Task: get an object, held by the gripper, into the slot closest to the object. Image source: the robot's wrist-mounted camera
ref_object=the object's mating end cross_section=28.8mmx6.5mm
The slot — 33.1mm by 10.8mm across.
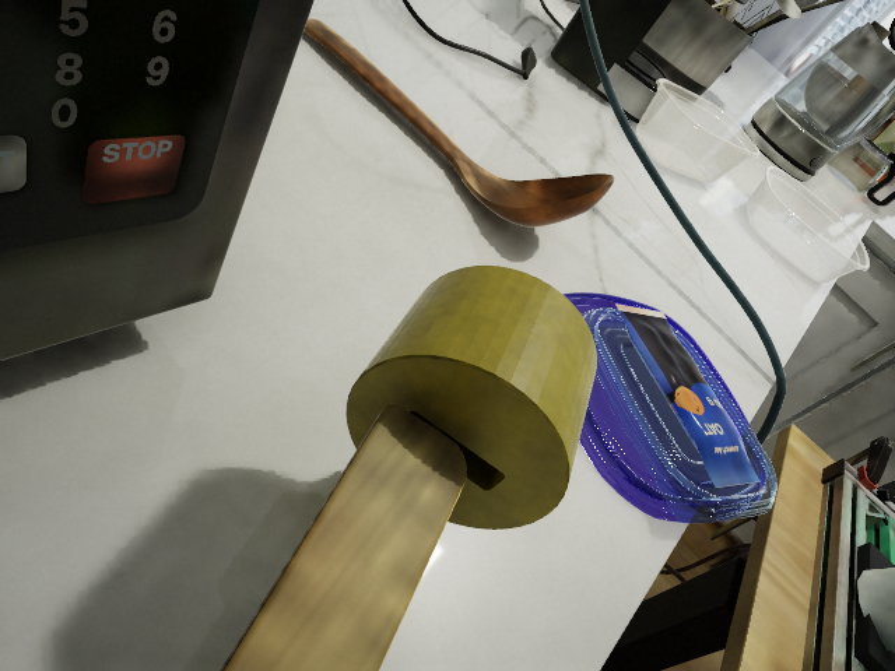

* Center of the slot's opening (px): (450, 451)
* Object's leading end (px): (431, 432)
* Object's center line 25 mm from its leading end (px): (393, 498)
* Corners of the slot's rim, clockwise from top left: (412, 408), (507, 476), (487, 492), (395, 427)
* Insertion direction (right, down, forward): [0.34, -0.56, 0.76]
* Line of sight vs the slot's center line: 51°
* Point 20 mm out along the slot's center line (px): (424, 506)
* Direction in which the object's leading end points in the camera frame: [0.34, -0.51, 0.79]
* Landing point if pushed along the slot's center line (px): (435, 425)
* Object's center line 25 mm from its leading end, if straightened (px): (394, 502)
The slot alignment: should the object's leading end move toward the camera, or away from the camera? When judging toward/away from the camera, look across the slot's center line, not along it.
Away
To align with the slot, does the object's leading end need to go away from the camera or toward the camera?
Away
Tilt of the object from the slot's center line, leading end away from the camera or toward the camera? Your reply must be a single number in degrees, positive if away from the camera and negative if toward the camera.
3
